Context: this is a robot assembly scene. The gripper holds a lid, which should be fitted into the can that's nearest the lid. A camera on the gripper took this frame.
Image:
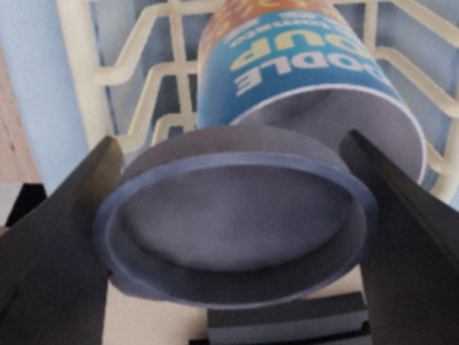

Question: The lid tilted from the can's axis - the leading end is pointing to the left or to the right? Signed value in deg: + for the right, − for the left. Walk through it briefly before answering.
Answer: Leading end at [235, 211]
10 mm back along its center line: [237, 245]
If it were straight, that would be at [237, 241]
The difference has a component of 1.9 px to the left
At about 4.35 px/mm, that's 1.9 / 4.35 = 0.4 mm
Its rear end leans asin(0.4 / 10) = 2° that way, so its leading end points to the right
Answer: 2
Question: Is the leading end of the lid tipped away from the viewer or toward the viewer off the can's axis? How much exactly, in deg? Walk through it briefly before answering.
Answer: If it were straight, the lid would be seen about 45° from end-on
It's seen about 53° from end-on
Its rear end leans 53 - 45 = 8° away from the viewer, so its leading end points toward the viewer
Answer: Toward, 8 deg
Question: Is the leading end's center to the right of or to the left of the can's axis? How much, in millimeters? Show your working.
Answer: Leading end at [235, 211], can at [316, 186]
Gap along the axis ≈ 6.2 mm
Pushed straight in, it lands at [233, 194]
Its miss has a component of 82.8 px to the left
Scale that way ≈ 3.9 px/mm
Offset = 82.8 / 3.9 = 21.2 mm
Answer: Left, 21.2 mm
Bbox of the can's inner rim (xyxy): [200, 88, 421, 258]
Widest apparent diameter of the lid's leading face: 239 px
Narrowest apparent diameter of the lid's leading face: 145 px
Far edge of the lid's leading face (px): [254, 268]
